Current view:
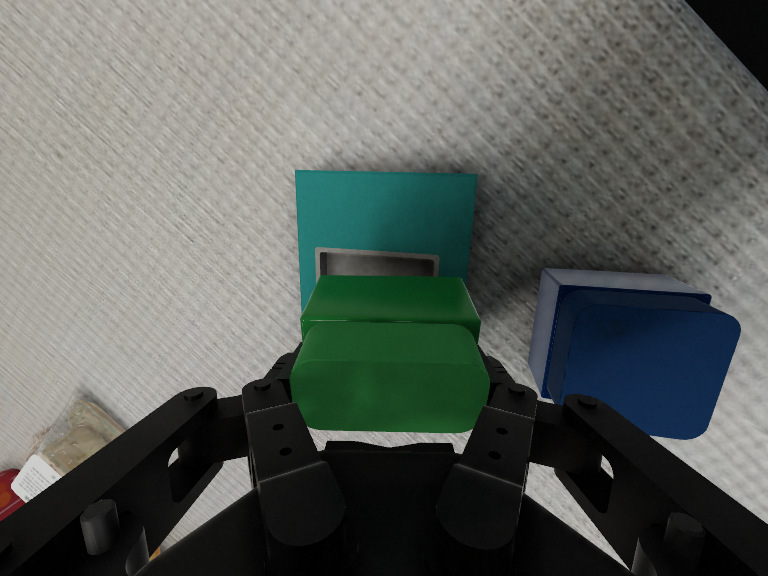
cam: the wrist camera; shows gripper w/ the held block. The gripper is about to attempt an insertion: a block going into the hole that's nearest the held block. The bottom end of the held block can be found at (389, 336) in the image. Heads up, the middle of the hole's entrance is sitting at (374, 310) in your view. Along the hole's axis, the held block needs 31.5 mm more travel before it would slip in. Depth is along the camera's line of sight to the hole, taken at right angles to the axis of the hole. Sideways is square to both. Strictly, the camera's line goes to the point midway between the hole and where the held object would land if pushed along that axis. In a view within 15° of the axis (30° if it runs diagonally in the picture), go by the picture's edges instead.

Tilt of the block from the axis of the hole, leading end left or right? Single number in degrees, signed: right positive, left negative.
-13

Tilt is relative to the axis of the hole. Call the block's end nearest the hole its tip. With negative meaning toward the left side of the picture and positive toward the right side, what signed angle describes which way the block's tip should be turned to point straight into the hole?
+13°

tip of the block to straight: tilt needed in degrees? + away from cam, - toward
+3°

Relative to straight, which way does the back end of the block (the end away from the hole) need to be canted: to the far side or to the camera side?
Camera side
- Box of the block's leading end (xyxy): [319, 274, 462, 389]
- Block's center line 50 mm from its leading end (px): (388, 416)
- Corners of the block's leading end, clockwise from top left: (319, 274), (462, 277), (449, 389), (327, 386)
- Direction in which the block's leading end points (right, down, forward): [0.02, -0.42, 0.91]
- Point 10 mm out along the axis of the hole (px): (369, 316)
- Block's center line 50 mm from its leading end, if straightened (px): (362, 397)
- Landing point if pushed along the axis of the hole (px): (399, 313)
